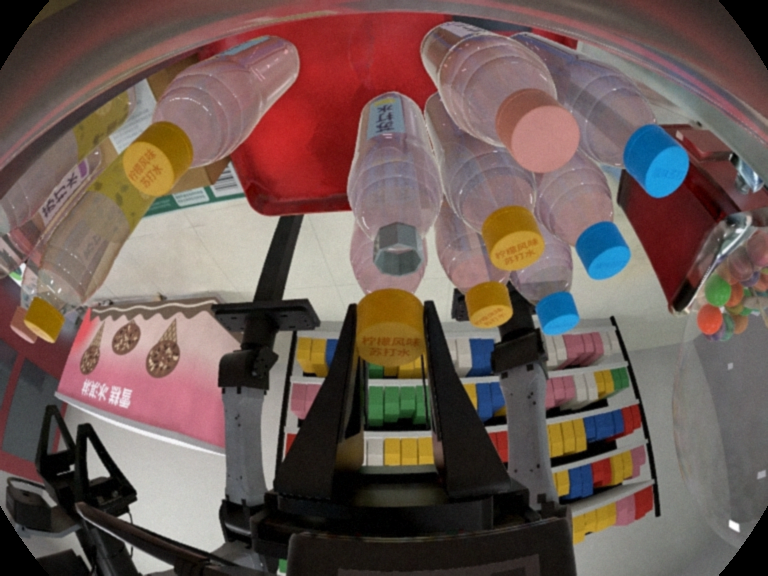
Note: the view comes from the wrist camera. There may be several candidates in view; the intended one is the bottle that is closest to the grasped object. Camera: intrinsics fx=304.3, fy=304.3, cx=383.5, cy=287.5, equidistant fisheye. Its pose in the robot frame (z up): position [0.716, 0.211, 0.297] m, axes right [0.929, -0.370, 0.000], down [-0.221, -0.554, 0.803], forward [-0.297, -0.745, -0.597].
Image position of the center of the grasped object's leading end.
(390, 314)
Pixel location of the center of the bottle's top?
(398, 261)
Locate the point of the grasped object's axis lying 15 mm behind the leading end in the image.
(390, 340)
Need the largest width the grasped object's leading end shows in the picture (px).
69 px
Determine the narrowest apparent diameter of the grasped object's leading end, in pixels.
49 px
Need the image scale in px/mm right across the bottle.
2.0
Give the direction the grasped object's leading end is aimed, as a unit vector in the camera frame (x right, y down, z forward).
[0.00, -0.65, 0.76]
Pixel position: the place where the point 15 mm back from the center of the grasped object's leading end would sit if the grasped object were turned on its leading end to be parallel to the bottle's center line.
(390, 344)
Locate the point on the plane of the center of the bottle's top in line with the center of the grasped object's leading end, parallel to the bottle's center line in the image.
(389, 264)
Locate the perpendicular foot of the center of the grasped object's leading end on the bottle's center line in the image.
(400, 311)
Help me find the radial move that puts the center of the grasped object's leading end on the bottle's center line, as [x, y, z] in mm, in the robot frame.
[5.4, 0.5, 0.0]
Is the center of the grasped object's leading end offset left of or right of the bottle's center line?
left
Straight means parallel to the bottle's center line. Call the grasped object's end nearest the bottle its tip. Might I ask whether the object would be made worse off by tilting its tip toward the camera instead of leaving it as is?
No
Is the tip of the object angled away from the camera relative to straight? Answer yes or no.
yes
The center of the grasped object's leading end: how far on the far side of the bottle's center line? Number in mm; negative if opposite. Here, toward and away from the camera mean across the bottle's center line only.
+2.2
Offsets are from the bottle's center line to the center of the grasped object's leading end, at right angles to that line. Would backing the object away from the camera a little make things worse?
Yes
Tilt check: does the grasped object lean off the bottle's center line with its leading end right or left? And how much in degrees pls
0°
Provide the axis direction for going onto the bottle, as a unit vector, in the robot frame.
[0.00, 0.00, -1.00]
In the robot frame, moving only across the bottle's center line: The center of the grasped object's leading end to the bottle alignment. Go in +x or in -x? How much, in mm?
+x, 5.4 mm
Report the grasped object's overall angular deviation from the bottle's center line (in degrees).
13°
